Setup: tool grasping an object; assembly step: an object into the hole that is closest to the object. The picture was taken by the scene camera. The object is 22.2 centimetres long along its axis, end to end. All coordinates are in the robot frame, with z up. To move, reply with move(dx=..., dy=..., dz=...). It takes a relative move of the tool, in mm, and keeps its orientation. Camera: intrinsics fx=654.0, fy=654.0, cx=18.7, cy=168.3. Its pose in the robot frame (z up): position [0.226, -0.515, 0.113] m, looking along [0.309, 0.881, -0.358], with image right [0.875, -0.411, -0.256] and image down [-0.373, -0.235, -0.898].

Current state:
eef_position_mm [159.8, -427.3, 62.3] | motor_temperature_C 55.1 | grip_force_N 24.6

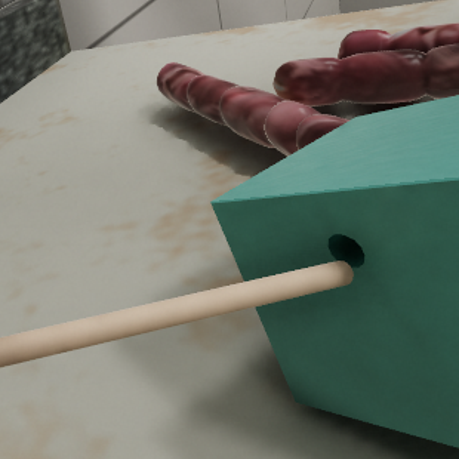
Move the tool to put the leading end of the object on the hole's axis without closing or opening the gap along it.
move(dx=-0.2, dy=1.9, dz=2.0)
